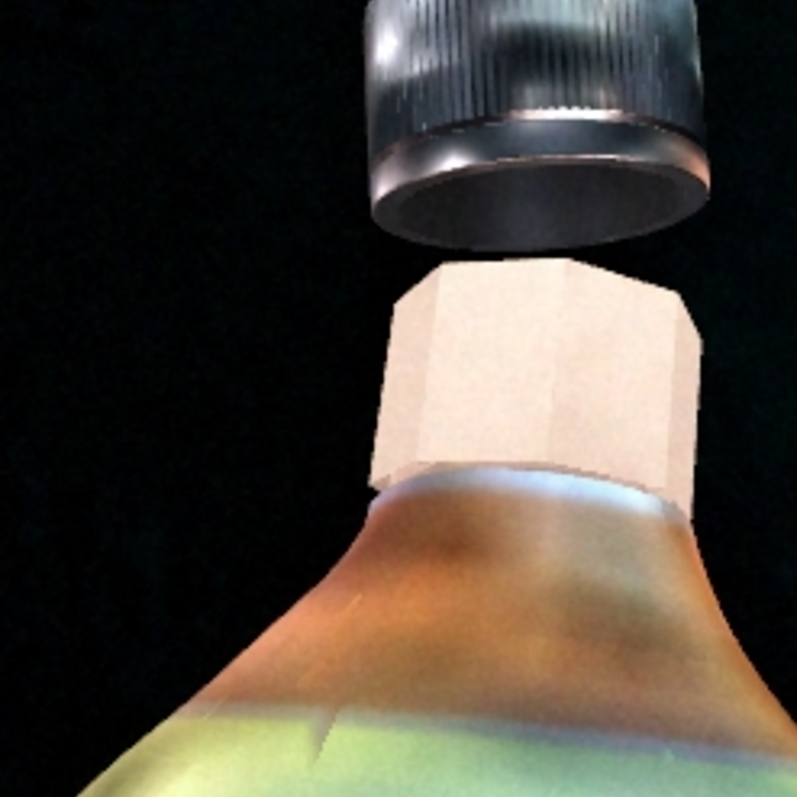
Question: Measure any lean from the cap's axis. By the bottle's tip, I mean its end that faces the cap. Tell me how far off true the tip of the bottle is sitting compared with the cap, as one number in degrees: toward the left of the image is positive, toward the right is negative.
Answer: -9°
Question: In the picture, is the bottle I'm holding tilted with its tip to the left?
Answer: No
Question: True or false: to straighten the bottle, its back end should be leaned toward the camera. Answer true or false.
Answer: false
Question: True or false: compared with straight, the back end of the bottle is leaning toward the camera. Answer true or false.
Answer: true
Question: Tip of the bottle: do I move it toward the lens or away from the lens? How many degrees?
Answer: Toward the lens, 12°
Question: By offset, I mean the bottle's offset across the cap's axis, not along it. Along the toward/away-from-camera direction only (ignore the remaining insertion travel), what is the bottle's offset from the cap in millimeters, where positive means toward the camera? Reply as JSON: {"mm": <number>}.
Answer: {"mm": 10.9}
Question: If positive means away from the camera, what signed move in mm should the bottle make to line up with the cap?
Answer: +10.9 mm
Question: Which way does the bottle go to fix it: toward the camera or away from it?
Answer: Away from the camera, 10.9 mm.
